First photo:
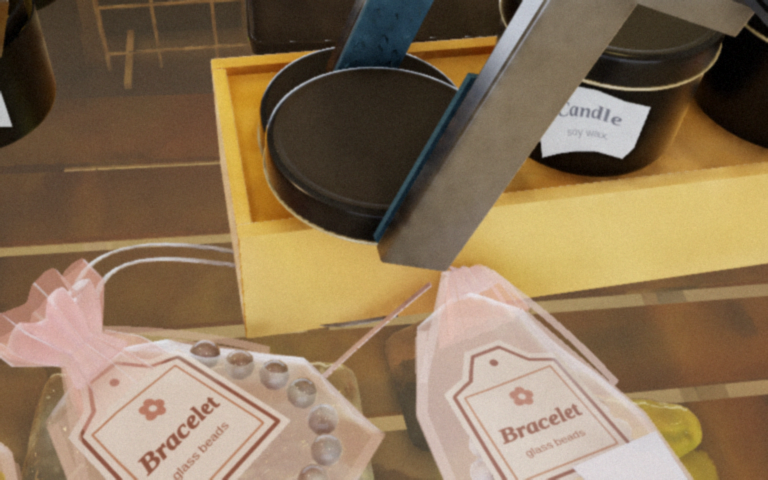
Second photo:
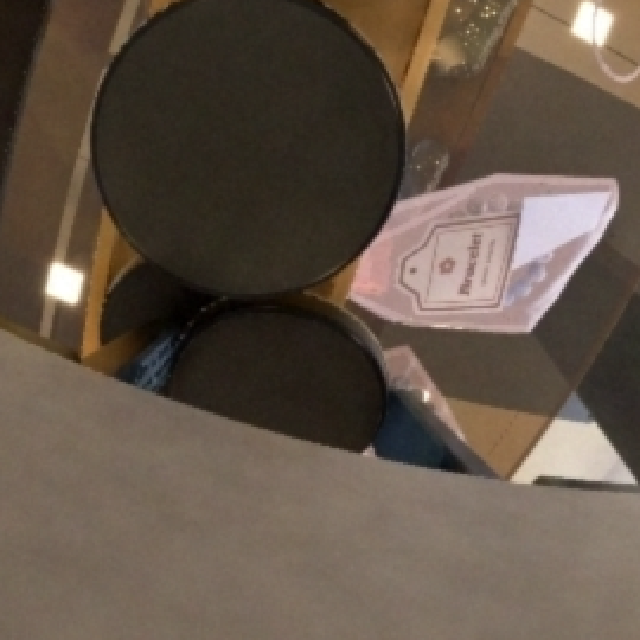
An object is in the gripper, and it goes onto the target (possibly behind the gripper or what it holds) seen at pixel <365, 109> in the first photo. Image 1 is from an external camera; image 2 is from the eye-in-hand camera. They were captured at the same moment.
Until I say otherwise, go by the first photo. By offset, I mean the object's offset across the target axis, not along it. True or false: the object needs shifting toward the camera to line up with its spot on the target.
False
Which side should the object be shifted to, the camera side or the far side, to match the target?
The far side, 26.1 mm.
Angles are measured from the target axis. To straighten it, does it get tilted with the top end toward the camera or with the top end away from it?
Top toward
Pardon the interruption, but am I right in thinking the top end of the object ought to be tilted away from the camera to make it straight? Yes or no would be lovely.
No
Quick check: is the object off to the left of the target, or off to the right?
It's off to the right.
